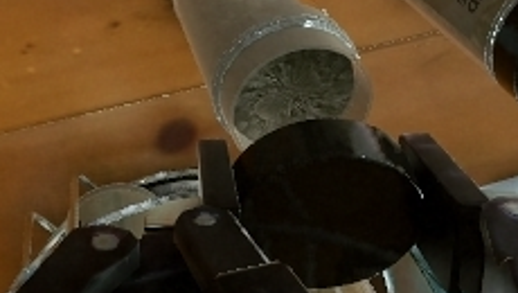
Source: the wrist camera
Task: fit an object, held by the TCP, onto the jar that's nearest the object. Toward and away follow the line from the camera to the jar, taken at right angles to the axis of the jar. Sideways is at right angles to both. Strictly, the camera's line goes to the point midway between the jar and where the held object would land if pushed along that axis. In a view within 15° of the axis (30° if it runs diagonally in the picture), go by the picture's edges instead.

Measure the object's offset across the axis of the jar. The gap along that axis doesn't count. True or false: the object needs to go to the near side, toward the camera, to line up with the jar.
True
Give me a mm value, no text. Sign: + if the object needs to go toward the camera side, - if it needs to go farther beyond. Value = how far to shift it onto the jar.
2.3
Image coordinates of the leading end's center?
(316, 189)
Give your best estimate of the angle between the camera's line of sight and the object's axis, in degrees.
46
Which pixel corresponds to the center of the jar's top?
(301, 110)
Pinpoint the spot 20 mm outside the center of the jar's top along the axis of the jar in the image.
(328, 154)
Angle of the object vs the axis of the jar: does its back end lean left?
Yes
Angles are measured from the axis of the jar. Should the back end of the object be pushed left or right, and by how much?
Right, 10°
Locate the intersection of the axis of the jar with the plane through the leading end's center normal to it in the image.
(337, 169)
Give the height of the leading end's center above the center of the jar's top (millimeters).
26.0
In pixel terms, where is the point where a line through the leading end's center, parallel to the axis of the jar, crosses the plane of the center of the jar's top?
(283, 128)
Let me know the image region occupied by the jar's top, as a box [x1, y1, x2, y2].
[229, 44, 373, 170]
